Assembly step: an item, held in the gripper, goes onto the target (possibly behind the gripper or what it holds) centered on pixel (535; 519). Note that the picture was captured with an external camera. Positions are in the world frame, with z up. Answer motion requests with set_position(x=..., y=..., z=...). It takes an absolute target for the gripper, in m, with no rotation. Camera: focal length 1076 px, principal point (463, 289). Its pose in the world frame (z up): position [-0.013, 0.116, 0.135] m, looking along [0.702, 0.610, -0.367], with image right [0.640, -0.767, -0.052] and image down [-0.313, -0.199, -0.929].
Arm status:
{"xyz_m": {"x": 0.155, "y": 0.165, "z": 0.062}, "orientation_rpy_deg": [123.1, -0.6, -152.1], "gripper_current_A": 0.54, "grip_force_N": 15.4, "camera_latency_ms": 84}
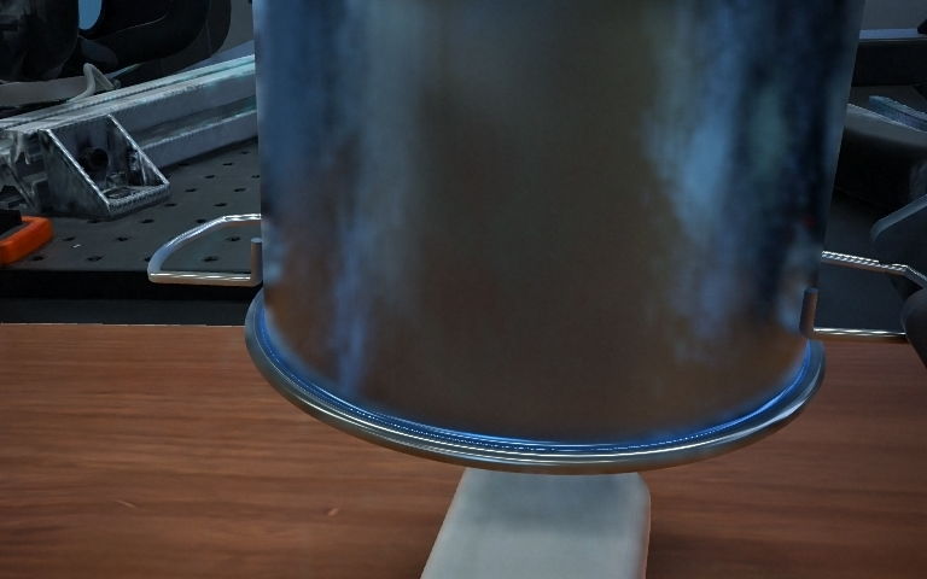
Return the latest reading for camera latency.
84 ms

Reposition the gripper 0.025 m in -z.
set_position(x=0.155, y=0.165, z=0.037)

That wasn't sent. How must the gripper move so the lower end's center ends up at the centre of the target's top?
set_position(x=0.149, y=0.161, z=0.027)
